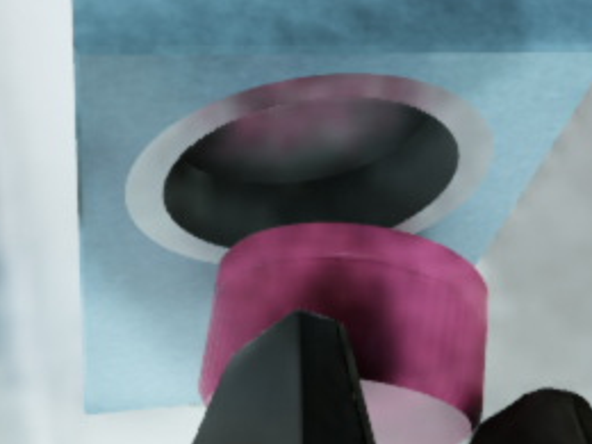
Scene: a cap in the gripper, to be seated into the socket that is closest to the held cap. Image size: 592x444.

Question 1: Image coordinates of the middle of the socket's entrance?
(314, 183)

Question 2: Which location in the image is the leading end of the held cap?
(353, 282)

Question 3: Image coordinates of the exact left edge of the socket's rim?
(166, 210)

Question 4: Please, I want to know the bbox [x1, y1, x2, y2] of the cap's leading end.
[218, 220, 488, 332]

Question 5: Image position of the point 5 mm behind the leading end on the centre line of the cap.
(349, 323)

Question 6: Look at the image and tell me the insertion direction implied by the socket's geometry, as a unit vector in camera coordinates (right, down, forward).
[-0.19, -0.83, 0.52]

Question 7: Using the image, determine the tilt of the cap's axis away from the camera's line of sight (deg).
66

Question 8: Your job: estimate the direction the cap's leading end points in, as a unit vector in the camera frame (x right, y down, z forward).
[0.07, -0.85, 0.53]

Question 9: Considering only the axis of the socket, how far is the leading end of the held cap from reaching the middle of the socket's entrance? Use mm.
6 mm

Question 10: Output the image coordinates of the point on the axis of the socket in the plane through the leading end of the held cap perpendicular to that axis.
(322, 233)

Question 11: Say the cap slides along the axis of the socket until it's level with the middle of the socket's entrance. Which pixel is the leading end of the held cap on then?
(345, 236)

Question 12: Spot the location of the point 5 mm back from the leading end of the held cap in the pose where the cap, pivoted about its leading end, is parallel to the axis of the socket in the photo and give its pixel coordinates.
(361, 322)

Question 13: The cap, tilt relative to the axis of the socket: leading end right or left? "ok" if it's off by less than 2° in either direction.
Right

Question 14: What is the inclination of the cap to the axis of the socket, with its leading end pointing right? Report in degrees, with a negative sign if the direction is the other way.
15

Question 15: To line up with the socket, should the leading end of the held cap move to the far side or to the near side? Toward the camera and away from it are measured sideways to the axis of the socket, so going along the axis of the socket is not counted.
Near side

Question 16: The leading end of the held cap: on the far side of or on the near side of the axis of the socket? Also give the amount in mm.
14 mm to the far side
